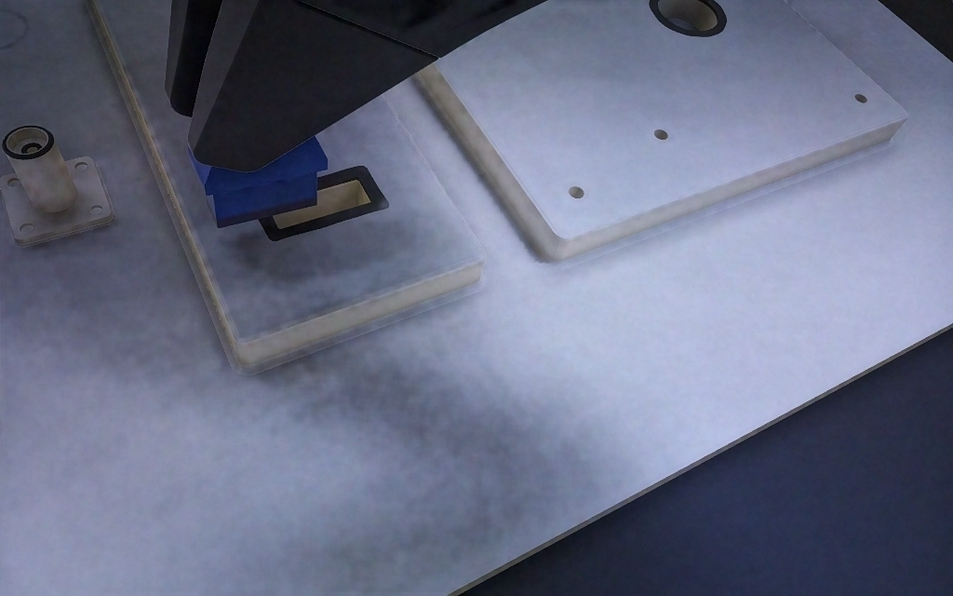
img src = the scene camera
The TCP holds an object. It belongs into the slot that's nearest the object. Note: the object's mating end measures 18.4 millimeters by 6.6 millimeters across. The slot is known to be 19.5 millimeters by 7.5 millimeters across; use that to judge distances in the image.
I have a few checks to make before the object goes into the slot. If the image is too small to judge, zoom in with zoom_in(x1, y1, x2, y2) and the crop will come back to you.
zoom_in(70, 20, 490, 440)
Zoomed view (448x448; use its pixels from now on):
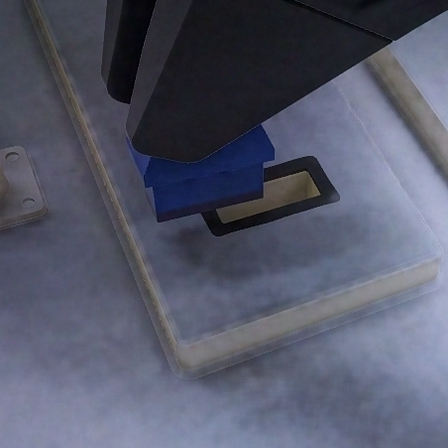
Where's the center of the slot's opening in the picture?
[266, 194]
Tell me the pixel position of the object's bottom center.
[205, 197]
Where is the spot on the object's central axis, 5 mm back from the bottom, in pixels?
[204, 175]
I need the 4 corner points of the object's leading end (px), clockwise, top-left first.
[145, 196], [249, 173], [263, 197], [157, 223]
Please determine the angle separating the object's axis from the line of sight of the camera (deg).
46
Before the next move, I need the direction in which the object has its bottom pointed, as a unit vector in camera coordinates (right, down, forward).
[-0.17, 0.63, 0.75]
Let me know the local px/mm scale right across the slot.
5.5
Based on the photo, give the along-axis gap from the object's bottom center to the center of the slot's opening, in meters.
0.0057
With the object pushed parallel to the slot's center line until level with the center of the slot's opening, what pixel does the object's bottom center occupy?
[208, 218]
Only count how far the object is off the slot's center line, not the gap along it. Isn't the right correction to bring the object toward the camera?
No
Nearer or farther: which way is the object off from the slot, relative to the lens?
Nearer
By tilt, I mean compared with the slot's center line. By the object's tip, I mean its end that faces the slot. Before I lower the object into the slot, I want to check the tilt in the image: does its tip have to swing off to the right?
Yes
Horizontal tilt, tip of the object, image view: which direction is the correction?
Right
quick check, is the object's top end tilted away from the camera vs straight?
yes
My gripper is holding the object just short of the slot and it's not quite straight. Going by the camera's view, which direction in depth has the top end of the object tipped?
Away from the camera
